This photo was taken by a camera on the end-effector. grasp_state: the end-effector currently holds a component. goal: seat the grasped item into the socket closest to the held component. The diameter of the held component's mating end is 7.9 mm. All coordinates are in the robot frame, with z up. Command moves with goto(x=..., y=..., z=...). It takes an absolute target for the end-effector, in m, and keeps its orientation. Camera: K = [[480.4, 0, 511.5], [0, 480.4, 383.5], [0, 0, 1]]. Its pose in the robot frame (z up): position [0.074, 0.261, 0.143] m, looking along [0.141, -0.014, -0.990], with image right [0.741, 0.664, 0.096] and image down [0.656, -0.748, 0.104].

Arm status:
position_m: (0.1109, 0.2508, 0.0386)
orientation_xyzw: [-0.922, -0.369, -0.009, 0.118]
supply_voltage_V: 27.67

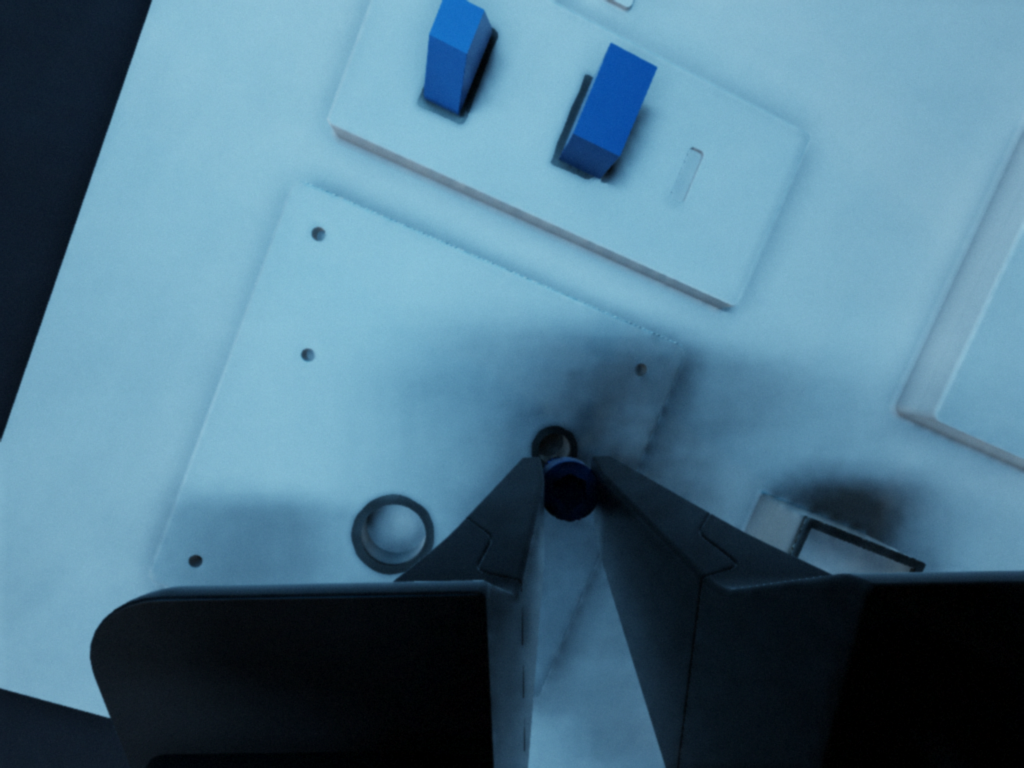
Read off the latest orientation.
[-0.922, -0.369, -0.009, 0.118]
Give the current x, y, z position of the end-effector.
(0.1109, 0.2508, 0.0386)
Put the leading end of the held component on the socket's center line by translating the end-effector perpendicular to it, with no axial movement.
goto(x=0.1078, y=0.2542, z=0.0386)
